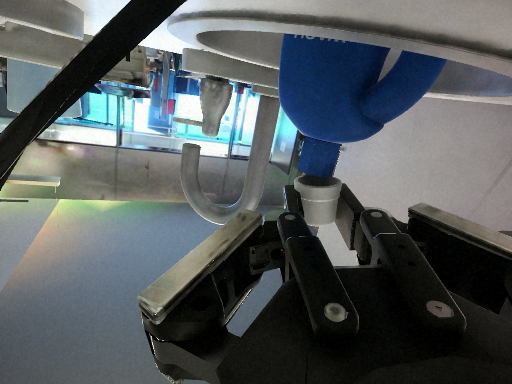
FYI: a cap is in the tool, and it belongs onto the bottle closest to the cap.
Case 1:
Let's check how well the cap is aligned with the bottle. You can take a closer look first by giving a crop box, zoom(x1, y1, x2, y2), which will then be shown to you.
zoom(260, 130, 360, 230)
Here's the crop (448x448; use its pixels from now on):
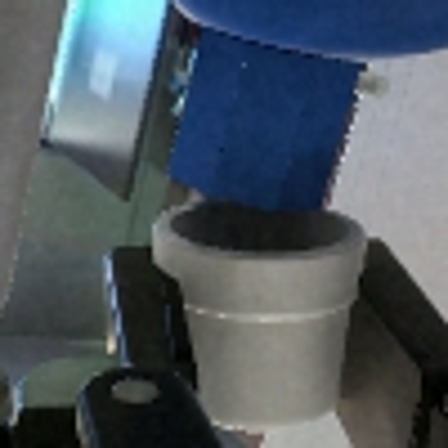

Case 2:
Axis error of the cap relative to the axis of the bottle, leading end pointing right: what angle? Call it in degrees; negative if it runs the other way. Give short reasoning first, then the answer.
Leading end at [258, 225]
20 mm back along its center line: [251, 376]
If it were straight, that would be at [219, 373]
The difference has a component of 31.4 px right
At about 8.03 px/mm, that's 31.4 / 8.03 = 3.9 mm
Its tail end leans asin(3.9 / 20) = 11° that way, so its leading end points left
So: -11

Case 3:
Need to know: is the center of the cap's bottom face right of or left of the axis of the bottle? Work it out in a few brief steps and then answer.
Leading end at [258, 225], bottle at [243, 185]
Gap along the axis ≈ 3.7 mm
Pushed straight on, it lands at [266, 196]
Its miss has a component of 24.9 px right
Scale that way ≈ 8.31 px/mm
Offset = 24.9 / 8.31 = 3.0 mm
So: Right

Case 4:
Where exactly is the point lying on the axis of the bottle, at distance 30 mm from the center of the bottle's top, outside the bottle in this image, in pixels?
[187, 402]

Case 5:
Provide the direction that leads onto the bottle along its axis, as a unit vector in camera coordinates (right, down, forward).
[0.18, -0.93, -0.33]
